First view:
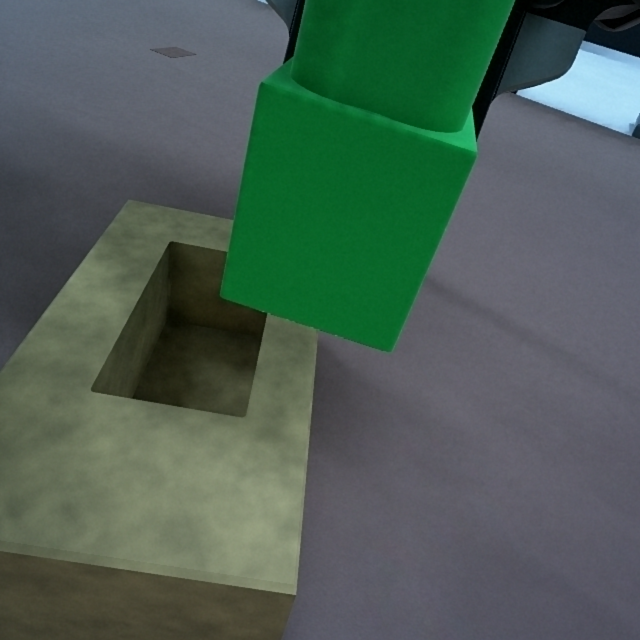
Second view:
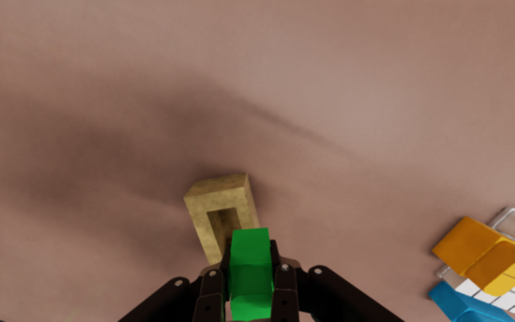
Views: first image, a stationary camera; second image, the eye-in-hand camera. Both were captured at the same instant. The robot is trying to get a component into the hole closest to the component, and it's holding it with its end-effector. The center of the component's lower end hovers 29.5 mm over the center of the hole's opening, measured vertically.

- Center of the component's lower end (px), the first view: [334, 245]
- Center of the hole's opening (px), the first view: [201, 314]
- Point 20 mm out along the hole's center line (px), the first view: [207, 245]
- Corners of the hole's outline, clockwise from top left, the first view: [170, 240], [278, 261], [245, 418], [89, 391]
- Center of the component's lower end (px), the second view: [253, 255]
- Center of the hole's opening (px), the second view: [228, 233]
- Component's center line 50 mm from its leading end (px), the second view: [254, 315]
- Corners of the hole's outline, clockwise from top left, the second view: [206, 211], [235, 207], [248, 253], [222, 257]
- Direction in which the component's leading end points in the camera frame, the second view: [-0.04, -0.31, 0.95]
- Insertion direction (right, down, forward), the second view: [0.02, -0.33, 0.94]
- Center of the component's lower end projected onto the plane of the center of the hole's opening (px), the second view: [254, 233]
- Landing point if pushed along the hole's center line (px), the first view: [310, 348]
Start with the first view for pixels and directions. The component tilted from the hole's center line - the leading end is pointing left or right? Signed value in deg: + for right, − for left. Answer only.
-4
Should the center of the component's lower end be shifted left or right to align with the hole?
Left
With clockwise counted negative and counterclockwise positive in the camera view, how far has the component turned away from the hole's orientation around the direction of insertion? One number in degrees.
-8°
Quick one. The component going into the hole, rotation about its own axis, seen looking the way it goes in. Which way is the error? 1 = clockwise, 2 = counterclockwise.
1
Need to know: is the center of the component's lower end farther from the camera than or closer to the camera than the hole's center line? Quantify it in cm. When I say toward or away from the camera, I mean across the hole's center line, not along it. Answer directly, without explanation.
Closer, 0.67 cm
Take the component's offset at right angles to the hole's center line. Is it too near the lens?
Yes
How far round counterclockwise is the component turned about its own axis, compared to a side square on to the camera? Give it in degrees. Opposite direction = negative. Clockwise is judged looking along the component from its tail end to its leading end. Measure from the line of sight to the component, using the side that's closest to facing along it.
-1
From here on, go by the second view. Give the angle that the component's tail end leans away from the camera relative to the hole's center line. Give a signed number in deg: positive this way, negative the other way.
-1
